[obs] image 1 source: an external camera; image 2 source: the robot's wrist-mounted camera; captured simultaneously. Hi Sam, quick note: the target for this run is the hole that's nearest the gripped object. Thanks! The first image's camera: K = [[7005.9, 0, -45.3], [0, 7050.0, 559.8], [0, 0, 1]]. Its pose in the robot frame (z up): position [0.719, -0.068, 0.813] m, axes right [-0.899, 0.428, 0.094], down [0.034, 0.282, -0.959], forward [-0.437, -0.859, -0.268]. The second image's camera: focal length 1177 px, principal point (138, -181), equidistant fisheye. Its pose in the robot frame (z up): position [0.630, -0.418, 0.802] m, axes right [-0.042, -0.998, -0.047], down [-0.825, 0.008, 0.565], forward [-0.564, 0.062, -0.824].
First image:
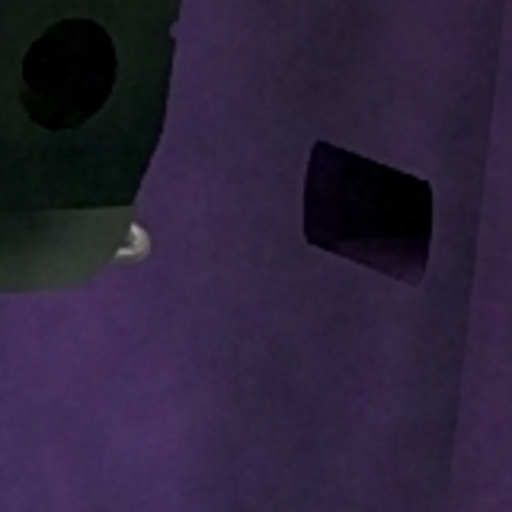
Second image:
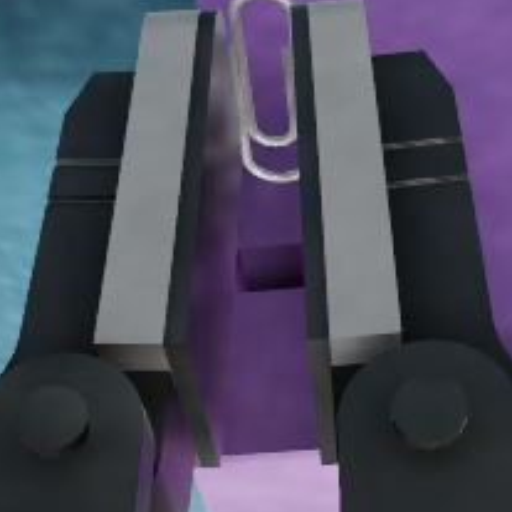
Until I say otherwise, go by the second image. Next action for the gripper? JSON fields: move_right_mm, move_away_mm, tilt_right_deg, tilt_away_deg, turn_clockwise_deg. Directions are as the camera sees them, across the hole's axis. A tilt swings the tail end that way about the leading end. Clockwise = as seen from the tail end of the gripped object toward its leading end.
{"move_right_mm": -0.6, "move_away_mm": -0.6, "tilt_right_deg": 0, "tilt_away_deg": 0, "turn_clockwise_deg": -8}
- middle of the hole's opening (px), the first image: (366, 212)
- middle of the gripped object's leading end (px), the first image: (140, 233)
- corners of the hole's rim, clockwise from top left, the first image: (310, 135), (436, 185), (424, 290), (298, 239)
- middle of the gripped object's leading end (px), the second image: (280, 180)
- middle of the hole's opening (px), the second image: (287, 266)
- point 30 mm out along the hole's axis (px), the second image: (263, 102)
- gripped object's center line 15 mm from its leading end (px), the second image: (268, 89)
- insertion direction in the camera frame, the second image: [0.17, 0.82, 0.55]
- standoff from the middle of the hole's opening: 16.2 mm
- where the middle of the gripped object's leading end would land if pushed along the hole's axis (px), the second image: (291, 261)
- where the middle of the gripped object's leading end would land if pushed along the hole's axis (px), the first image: (360, 221)
